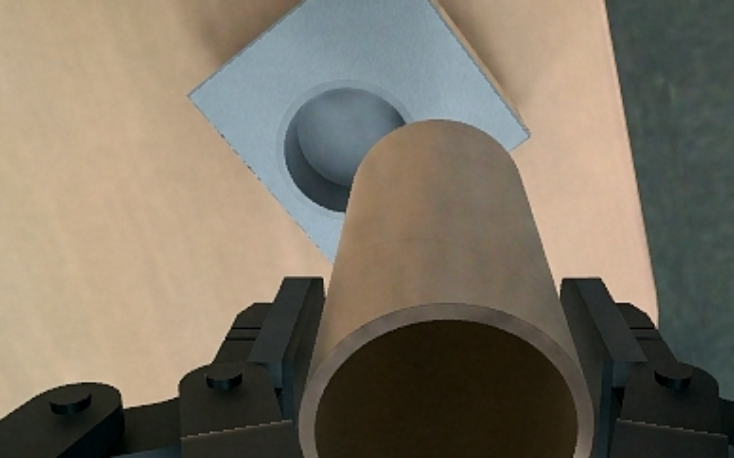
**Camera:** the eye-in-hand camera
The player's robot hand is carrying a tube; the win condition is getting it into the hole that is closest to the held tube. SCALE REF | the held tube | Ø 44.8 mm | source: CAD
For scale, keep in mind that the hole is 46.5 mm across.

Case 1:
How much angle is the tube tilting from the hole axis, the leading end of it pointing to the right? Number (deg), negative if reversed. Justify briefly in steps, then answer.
Leading end at [437, 203]
50 mm back along its center line: [441, 291]
If it were straight, that would be at [441, 277]
The difference has a component of 0.1 px to the left
At about 4.92 px/mm, that's 0.1 / 4.92 = 0.0 mm
Its rear end leans asin(0.0 / 50) = 0° that way
=> 0
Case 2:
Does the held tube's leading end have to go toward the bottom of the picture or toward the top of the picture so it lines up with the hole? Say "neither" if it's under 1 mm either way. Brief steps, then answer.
Leading end at [437, 203], hole at [348, 152]
Gap along the axis ≈ 89.9 mm
Pushed straight in, it lands at [434, 127]
Its miss has a component of 23.6 px toward the top of the picture
Scale that way ≈ 2.72 px/mm
Offset = 23.6 / 2.72 = 8.7 mm
=> down
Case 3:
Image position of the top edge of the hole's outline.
[346, 87]
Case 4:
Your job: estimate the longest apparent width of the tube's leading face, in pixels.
173
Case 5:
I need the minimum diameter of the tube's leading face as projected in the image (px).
161
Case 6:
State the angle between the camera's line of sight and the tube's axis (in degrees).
21
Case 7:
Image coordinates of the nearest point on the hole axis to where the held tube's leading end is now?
[319, 235]
